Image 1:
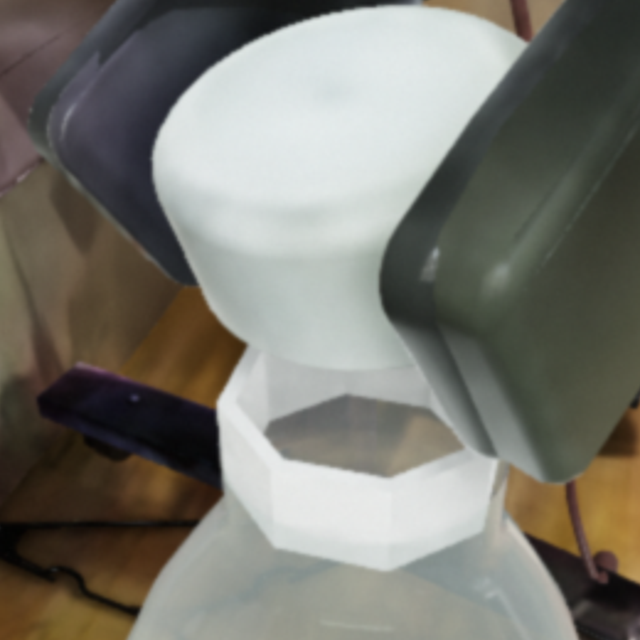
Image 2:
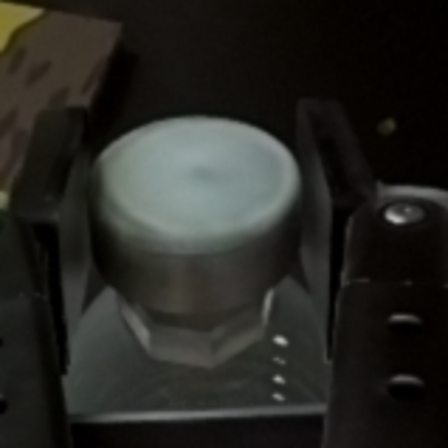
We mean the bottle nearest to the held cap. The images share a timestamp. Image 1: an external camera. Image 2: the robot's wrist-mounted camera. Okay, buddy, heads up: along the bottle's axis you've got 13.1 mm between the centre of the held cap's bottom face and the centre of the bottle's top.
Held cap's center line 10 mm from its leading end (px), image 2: (193, 185)
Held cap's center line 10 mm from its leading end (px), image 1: (353, 121)
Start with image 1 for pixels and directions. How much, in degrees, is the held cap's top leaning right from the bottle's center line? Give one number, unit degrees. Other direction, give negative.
-11
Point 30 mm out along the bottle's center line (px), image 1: (344, 25)
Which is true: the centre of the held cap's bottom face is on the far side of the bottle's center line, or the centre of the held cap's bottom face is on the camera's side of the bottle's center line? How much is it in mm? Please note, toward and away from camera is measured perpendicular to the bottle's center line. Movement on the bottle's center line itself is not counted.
2.6 mm to the far side
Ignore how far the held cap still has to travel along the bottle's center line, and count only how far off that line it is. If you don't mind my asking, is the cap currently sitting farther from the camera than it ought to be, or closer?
farther
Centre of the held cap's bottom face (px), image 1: (384, 230)
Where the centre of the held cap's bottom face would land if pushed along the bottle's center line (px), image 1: (386, 372)
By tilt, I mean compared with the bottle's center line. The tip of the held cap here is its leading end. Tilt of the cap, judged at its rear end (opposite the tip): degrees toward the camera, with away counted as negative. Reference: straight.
11°
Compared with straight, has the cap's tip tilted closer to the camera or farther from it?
Farther from the camera.
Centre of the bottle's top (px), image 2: (195, 270)
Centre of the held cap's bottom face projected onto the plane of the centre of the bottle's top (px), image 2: (199, 288)
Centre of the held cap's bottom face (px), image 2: (196, 240)
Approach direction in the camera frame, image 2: [-0.01, 0.65, 0.76]
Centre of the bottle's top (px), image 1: (364, 390)
